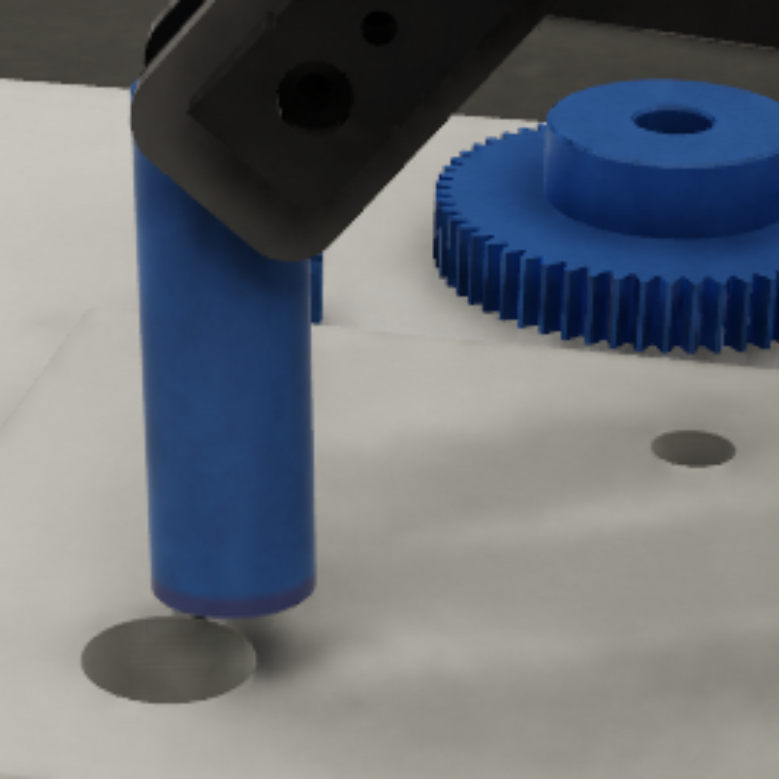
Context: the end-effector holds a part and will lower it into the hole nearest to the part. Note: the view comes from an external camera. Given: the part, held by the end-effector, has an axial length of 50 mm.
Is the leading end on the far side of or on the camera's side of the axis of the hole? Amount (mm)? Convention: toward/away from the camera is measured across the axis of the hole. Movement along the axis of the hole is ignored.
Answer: 2.1 mm to the far side

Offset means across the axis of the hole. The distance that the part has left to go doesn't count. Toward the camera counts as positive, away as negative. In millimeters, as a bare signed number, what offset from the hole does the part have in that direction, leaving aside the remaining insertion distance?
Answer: -2.1

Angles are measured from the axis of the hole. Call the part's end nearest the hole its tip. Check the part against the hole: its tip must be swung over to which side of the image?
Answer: Left

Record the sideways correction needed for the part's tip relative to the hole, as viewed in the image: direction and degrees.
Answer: Left, 2°

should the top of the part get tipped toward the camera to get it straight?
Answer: yes

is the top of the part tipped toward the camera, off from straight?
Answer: no

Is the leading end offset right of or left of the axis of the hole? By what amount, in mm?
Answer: 6.4 mm right
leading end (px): (233, 588)
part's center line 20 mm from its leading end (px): (227, 393)
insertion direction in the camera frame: [0.03, 0.90, 0.43]
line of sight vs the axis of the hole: 60°

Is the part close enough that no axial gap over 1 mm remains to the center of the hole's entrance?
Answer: no
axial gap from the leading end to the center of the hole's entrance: 6.5 mm
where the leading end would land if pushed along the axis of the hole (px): (233, 647)
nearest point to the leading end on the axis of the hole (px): (167, 599)
